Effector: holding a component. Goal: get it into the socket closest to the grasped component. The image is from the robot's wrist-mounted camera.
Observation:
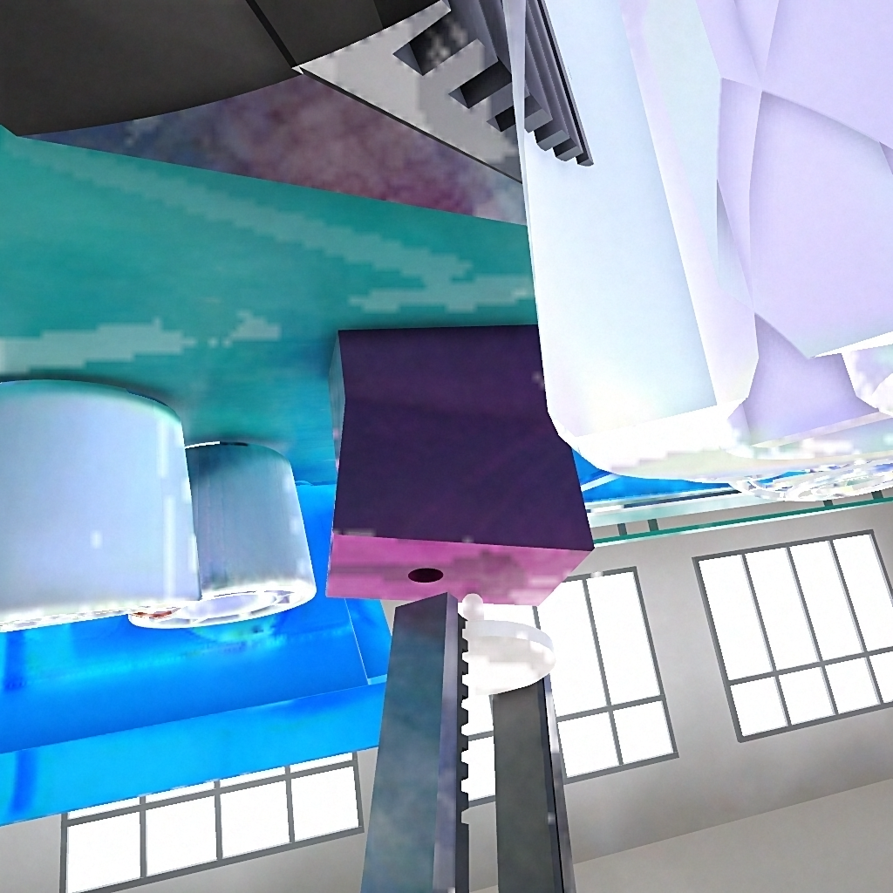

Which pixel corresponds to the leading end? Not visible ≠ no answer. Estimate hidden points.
(472, 596)

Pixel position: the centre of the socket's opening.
(425, 575)

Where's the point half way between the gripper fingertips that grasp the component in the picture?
(479, 642)

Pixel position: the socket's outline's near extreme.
(424, 568)

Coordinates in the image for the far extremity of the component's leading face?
(472, 601)

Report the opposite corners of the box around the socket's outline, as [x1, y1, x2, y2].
[407, 568, 443, 582]

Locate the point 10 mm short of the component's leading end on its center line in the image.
(475, 639)

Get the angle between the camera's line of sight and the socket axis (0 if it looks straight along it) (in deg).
66.4°

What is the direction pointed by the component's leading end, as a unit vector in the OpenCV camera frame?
[-0.04, -0.73, 0.68]

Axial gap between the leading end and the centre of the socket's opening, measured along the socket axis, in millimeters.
0.9 mm

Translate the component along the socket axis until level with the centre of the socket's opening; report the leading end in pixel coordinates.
(471, 592)

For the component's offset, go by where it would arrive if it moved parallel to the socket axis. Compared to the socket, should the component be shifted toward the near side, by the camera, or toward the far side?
Toward the near side, 10.9 mm.

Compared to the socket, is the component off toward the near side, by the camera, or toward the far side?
Toward the far side, 10.9 mm.

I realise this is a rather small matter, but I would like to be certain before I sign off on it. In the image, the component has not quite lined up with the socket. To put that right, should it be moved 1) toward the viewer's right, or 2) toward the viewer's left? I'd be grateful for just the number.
2

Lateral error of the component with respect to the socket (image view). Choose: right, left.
Right

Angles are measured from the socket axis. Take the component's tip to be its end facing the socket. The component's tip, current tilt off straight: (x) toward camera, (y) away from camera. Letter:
y

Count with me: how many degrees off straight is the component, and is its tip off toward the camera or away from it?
5.6 degrees, away from the camera.
